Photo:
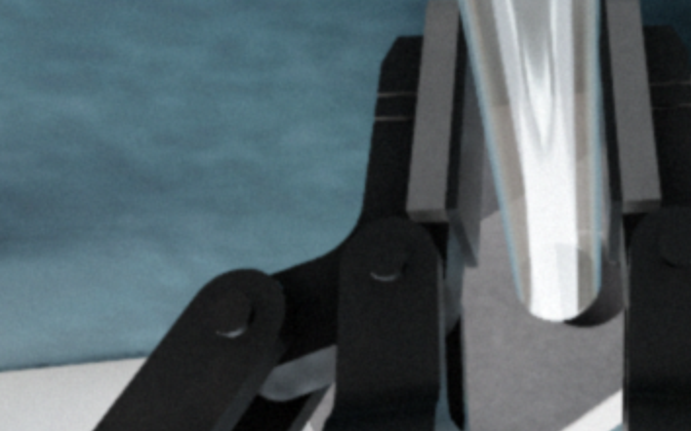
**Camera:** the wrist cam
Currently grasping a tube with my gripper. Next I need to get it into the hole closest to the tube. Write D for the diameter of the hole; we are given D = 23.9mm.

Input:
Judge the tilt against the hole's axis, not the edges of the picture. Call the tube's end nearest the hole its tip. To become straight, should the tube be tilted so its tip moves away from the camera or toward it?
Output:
It should be tilted so its tip moves away from the camera.
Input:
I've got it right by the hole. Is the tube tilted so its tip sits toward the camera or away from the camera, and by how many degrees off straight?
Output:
Tip toward the camera, 7°
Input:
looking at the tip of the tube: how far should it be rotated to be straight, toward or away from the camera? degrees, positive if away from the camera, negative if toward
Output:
+7°
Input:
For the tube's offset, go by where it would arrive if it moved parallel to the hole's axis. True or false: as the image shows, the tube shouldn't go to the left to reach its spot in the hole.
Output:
True
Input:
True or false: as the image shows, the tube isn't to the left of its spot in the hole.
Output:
False
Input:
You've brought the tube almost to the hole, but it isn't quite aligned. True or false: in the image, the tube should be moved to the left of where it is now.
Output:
False
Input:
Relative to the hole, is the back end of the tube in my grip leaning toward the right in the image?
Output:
Yes
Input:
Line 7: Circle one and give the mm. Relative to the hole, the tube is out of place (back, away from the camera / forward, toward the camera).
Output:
Forward, toward the camera, 1.4 mm
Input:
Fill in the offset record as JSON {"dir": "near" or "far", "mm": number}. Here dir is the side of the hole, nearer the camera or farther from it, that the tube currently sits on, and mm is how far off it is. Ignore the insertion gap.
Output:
{"dir": "near", "mm": 1.4}
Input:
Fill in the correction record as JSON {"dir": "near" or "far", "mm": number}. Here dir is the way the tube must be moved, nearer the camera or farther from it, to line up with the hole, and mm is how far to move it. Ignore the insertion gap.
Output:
{"dir": "far", "mm": 1.4}
